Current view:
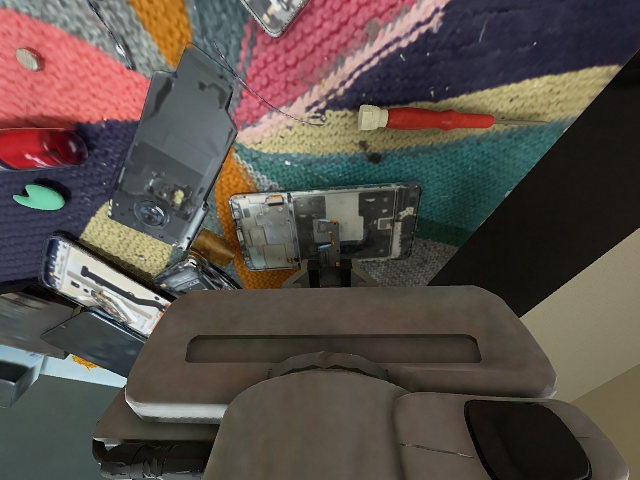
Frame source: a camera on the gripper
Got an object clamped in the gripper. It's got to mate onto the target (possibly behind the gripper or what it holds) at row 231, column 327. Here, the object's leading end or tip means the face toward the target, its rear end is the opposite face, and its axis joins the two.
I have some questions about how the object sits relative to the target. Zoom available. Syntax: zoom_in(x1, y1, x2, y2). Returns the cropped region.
zoom_in(210, 40, 530, 360)
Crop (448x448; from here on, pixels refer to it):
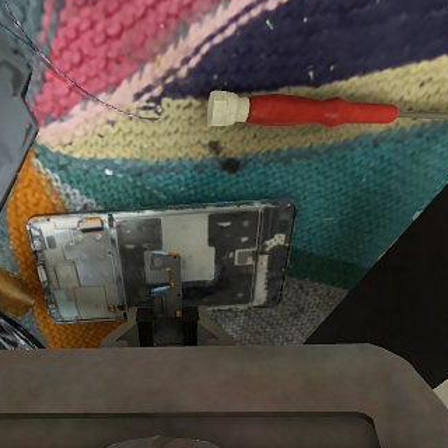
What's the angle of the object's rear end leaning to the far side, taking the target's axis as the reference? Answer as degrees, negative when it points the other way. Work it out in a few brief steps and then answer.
If it were straight, the object would be seen about 35° from end-on
It's seen about 35° from end-on
Its rear end leans 35 - 35 = 0°
Answer: 0
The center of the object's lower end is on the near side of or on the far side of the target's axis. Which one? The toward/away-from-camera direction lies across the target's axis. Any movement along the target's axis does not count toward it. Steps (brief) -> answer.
Leading end at (167, 301), target at (164, 267)
Gap along the axis ≈ 18.0 mm
Pushed straight on, it lands at (165, 285)
Its miss has a component of 17.7 px to the far side
Scale that way ≈ 1.38 px/mm
Offset = 17.7 / 1.38 = 12.8 mm
Answer: far side
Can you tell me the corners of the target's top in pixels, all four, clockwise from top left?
(22, 216), (300, 199), (281, 310), (51, 324)
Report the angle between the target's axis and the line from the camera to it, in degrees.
30°
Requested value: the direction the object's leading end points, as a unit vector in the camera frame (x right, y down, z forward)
[0.03, -0.52, 0.86]
